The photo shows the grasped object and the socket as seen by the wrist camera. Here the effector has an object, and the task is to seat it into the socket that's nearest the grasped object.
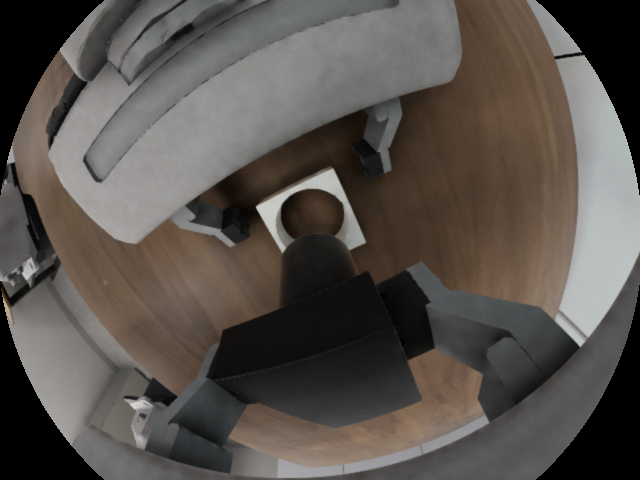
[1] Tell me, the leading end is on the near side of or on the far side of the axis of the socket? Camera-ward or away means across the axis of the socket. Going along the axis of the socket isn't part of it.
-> far side
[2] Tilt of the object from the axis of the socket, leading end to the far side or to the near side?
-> near side
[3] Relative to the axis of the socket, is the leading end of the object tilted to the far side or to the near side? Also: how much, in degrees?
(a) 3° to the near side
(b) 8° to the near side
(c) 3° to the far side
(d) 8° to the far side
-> b
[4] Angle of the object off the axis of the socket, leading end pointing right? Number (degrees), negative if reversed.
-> -5
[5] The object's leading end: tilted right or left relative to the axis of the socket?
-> left
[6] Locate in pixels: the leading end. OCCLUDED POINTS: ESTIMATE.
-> (316, 264)
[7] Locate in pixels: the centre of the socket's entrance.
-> (312, 225)
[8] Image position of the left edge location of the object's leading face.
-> (280, 266)
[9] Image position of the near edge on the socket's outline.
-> (311, 188)
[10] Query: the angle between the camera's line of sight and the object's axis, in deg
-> 37°
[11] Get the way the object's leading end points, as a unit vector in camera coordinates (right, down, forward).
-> [-0.11, -0.51, 0.85]
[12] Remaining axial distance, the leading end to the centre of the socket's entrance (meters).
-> 0.0192 m
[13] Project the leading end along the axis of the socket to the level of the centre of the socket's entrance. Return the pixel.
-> (315, 248)
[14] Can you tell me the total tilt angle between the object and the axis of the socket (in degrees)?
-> 10°
